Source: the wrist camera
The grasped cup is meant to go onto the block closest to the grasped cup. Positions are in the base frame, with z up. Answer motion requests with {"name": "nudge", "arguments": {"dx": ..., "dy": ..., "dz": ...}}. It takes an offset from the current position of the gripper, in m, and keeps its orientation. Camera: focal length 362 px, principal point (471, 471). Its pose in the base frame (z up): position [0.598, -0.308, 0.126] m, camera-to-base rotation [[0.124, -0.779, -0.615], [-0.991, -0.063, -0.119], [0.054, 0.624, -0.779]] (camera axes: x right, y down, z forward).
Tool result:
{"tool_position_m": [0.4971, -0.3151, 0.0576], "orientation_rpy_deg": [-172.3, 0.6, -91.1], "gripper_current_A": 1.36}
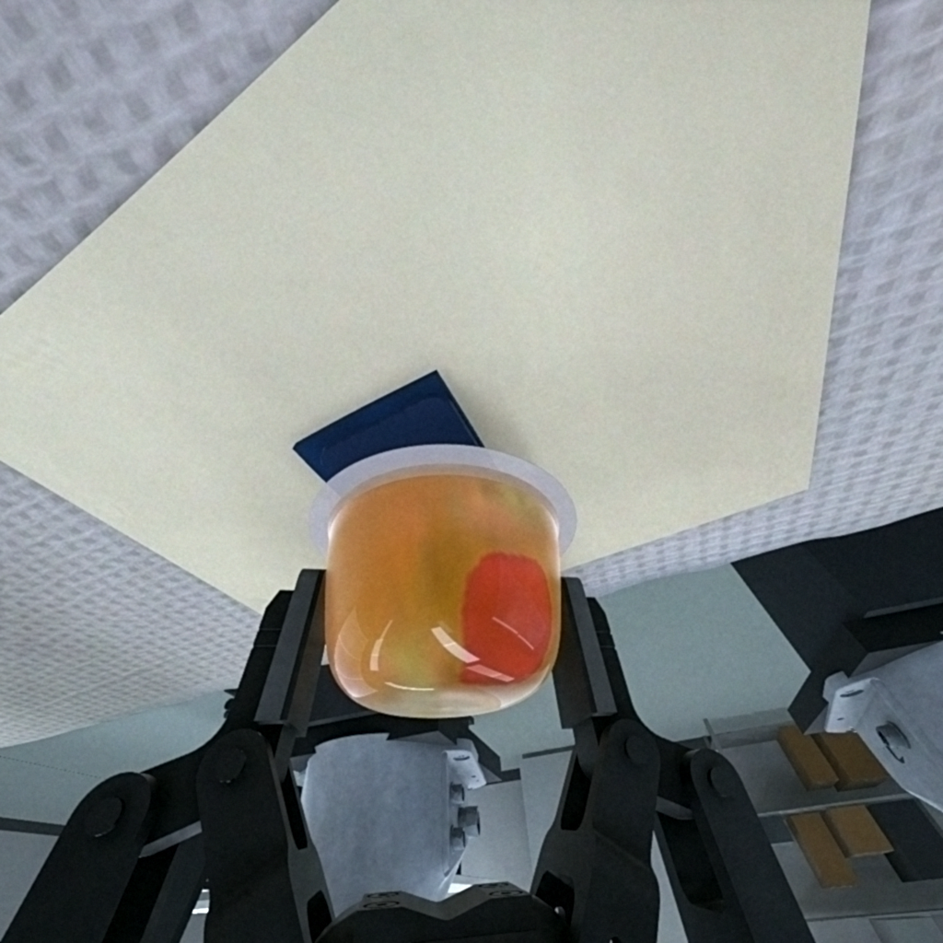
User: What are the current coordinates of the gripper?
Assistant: [0.4971, -0.3151, 0.0576]
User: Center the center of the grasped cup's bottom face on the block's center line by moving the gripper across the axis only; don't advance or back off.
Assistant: {"name": "nudge", "arguments": {"dx": -0.0012, "dy": 0.0106, "dz": 0.0000}}
